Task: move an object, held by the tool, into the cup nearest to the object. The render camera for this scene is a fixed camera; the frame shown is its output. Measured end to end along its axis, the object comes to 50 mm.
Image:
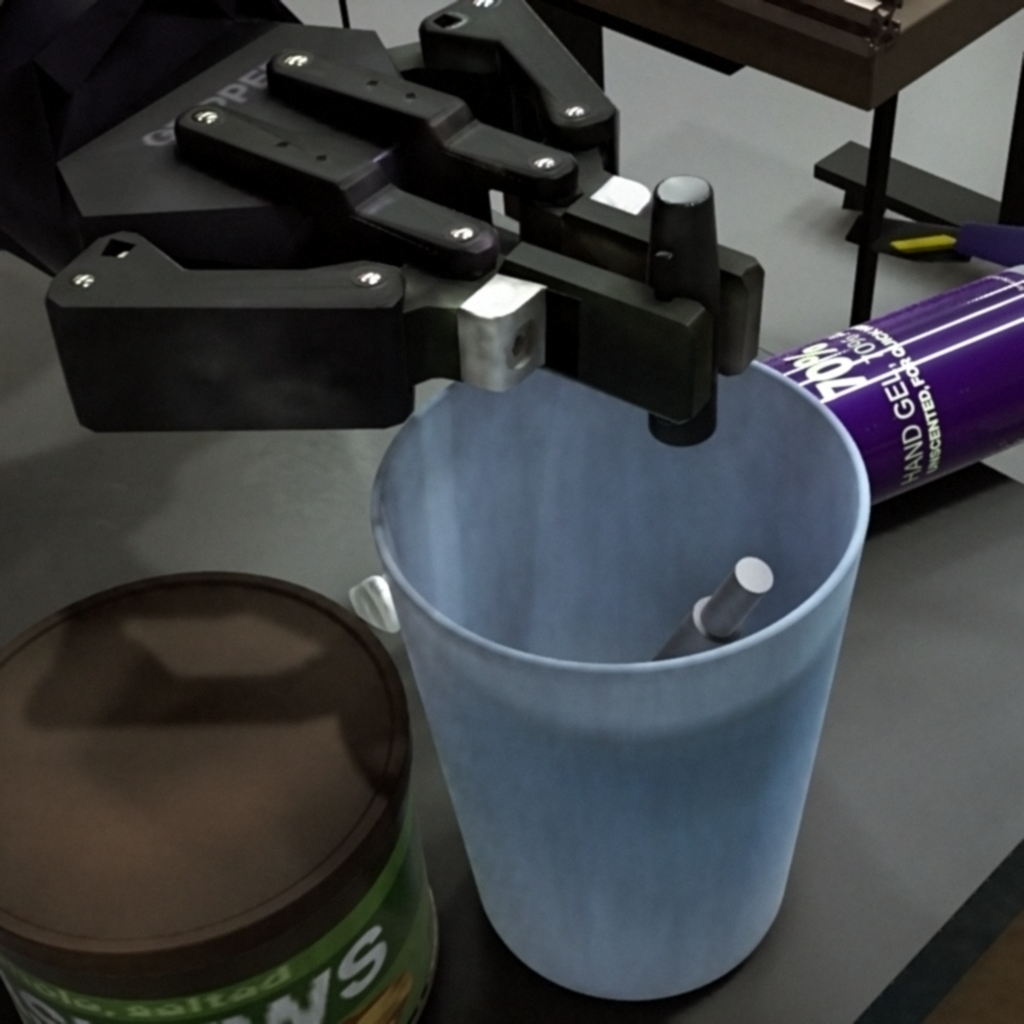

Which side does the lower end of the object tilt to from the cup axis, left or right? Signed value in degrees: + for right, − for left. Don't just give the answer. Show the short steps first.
Lower end at [682, 425]
30 mm back along its center line: [683, 289]
If it were straight, that would be at [683, 287]
The difference has a component of 0.1 px right
At about 6.06 px/mm, that's 0.1 / 6.06 = 0.0 mm
Its tail end leans asin(0.0 / 30) = 0° that way
=> 0

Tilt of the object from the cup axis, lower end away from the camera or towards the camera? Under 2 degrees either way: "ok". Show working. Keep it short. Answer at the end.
If it were straight, the object would be seen about 50° from end-on
It's seen about 49° from end-on
Its tail end leans 50 - 49 = 1° towards the camera, so its lower end points away from the camera
=> ok

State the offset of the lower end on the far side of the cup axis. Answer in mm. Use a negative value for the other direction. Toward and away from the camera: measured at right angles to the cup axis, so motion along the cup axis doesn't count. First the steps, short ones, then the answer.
Lower end at [682, 425], cup at [617, 485]
Gap along the axis ≈ 11.2 mm
Pushed straight in, it lands at [682, 472]
Its miss has a component of 11.6 px away from the camera
Scale that way ≈ 3.67 px/mm
Offset = 11.6 / 3.67 = 3.2 mm
=> 3.2
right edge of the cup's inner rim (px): [859, 481]
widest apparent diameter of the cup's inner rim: 478 px
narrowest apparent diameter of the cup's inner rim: 321 px
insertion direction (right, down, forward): [0.07, 0.73, 0.68]
